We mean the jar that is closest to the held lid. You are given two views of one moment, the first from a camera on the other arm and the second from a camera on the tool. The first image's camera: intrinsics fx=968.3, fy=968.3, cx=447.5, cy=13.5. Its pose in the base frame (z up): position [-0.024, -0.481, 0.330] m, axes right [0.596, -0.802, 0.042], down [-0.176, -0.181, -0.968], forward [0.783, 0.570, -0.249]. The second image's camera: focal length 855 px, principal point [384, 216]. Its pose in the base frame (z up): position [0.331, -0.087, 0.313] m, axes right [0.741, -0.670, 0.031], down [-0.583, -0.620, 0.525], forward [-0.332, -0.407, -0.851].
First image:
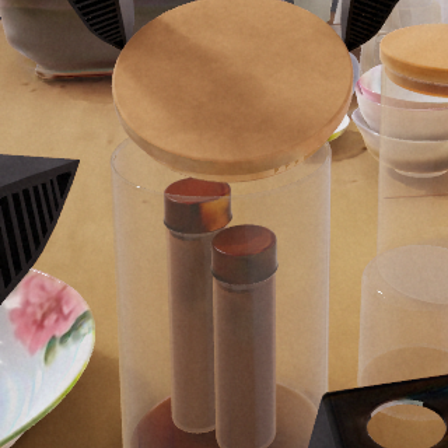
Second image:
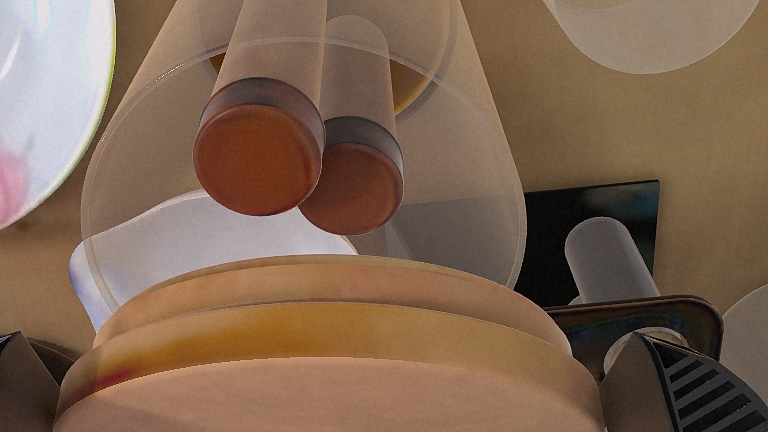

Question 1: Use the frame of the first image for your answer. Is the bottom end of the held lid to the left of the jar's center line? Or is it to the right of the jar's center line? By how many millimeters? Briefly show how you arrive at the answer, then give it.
Leading end at [237, 102], jar at [223, 151]
Gap along the axis ≈ 27.0 mm
Pushed straight in, it lands at [237, 159]
Its miss has a component of 14.5 px right
Scale that way ≈ 2.26 px/mm
Offset = 14.5 / 2.26 = 6.4 mm
Answer: Right, 6.4 mm

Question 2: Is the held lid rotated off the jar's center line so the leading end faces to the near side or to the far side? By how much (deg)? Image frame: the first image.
Far side, 27 degrees

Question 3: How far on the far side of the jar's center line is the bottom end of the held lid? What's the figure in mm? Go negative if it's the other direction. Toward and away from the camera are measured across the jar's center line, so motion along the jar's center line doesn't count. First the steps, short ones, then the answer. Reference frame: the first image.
The first image: leading end at [237, 102], jar at [223, 151]
The second image: leading end at [335, 361], jar at [306, 247]
Let g be the gap along the axis, d the offset away from the first image's camera, and s the offset to the right in the first image
s ≈ 6.4 mm
In the first image it looks 21.2 mm out along the axis: 0.92 g + 0.38 d = 21.2
In the second image it looks 22.5 mm out along the axis: 0.56 g - 0.82 d - 0.12 s = 22.5
Solving: g = 27.1 mm, d = -9.9 mm
Answer: -9.9

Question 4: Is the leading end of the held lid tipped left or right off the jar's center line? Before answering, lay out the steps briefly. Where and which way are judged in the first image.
Leading end at [237, 102]
20 mm back along its center line: [235, 70]
If it were straight, that would be at [236, 59]
The difference has a component of 1.5 px left
At about 2.36 px/mm, that's 1.5 / 2.36 = 0.6 mm
Its rear end leans asin(0.6 / 20) = 2° that way, so its leading end points right
Answer: Right
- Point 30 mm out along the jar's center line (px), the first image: [222, 89]
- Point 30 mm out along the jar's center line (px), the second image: [299, 333]
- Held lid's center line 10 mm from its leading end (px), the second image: [334, 409]
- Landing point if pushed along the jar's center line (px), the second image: [337, 282]
